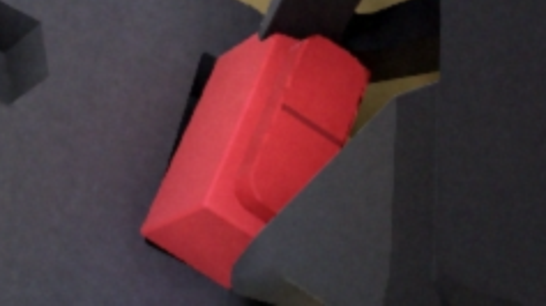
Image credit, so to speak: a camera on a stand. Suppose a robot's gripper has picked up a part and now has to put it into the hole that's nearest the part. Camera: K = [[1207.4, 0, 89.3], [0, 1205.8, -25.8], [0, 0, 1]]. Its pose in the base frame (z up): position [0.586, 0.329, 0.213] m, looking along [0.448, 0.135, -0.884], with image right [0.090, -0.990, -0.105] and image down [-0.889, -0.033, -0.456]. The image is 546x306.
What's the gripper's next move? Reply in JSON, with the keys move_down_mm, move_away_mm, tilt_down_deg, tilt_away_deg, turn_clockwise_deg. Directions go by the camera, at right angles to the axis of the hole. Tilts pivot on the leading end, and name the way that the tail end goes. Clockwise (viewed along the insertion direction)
{"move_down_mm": -0.5, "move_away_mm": 1.0, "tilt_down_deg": 1, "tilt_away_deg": 3, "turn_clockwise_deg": -6}
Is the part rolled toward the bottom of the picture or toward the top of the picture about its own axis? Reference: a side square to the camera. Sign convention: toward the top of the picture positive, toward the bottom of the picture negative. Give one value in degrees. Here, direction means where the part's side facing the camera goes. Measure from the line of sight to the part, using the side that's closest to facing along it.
-36
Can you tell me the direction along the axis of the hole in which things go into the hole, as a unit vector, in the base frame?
[0.00, 0.52, -0.85]
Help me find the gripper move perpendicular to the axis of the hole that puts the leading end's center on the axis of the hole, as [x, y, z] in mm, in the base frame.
[1.0, -0.5, -0.3]
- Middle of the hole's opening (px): (220, 166)
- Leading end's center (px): (224, 168)
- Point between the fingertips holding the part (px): (281, 174)
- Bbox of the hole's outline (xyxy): [143, 50, 289, 290]
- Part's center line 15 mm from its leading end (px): (276, 142)
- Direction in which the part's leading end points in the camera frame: [-0.38, 0.37, 0.85]
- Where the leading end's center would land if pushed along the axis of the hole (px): (217, 171)
